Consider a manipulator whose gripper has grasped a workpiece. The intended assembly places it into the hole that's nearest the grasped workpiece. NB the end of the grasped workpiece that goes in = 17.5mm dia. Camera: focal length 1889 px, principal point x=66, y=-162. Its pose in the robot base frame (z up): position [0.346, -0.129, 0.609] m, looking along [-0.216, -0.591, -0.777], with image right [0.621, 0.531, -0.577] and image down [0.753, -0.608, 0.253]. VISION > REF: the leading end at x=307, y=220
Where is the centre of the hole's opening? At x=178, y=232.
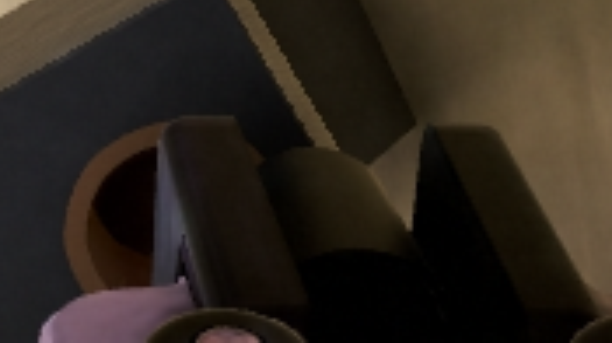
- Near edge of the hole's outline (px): x=160, y=144

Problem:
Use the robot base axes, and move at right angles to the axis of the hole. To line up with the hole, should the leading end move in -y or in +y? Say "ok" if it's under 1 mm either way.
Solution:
-y

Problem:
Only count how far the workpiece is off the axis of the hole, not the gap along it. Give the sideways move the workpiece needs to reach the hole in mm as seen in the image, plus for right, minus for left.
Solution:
-12 mm

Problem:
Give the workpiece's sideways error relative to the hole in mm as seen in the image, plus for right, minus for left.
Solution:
+12 mm
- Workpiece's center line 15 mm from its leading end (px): x=334, y=302

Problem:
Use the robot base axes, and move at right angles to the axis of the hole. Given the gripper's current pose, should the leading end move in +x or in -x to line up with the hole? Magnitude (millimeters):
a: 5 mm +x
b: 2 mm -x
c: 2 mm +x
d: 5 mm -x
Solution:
d
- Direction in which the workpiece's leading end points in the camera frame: [-0.04, -0.28, 0.96]
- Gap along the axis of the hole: 8 mm

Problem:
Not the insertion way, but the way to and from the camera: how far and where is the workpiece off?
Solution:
2 mm too close to the camera

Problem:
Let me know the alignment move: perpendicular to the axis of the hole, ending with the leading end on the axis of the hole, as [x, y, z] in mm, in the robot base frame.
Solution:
[-4.5, -9.2, 7.2]
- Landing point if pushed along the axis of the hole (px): x=299, y=193
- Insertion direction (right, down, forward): [0.02, -0.14, 0.99]

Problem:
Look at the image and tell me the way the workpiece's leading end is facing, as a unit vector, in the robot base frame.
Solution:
[-0.44, -0.42, -0.80]

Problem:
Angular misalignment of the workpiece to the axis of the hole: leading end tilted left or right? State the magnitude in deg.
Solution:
Left, 2 degrees

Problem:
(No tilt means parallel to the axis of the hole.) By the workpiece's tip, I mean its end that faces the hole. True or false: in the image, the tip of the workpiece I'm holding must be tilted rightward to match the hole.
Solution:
True

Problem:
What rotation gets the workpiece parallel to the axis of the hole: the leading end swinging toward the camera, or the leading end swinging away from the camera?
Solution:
Away

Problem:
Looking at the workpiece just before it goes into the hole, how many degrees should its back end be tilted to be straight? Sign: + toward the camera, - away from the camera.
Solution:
+8°

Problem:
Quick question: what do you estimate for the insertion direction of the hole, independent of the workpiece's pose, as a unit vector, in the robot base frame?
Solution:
[-0.31, -0.49, -0.82]
